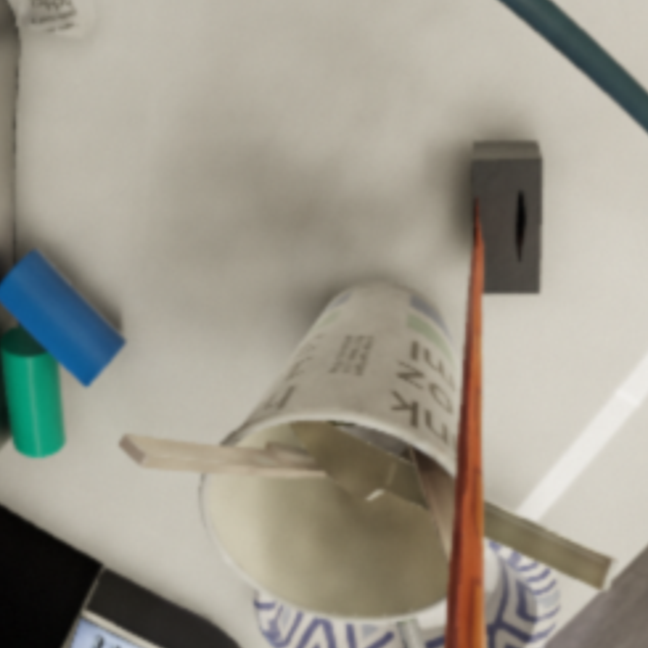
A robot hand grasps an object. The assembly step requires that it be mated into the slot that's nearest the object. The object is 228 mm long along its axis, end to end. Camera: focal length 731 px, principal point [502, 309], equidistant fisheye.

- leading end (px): [477, 231]
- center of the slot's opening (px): [520, 226]
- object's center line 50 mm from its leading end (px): [476, 287]
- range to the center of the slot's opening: 26.0 cm
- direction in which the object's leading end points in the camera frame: [-0.02, -0.42, 0.91]
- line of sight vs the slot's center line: 20°
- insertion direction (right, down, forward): [-0.02, -0.45, 0.89]

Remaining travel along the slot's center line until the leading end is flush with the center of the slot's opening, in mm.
Hard to tell at this size: about 0 to 10 mm. A closer look would help.
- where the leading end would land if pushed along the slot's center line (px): [478, 230]

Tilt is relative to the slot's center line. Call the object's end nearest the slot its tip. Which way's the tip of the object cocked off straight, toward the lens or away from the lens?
Away

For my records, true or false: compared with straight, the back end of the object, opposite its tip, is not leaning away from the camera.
True
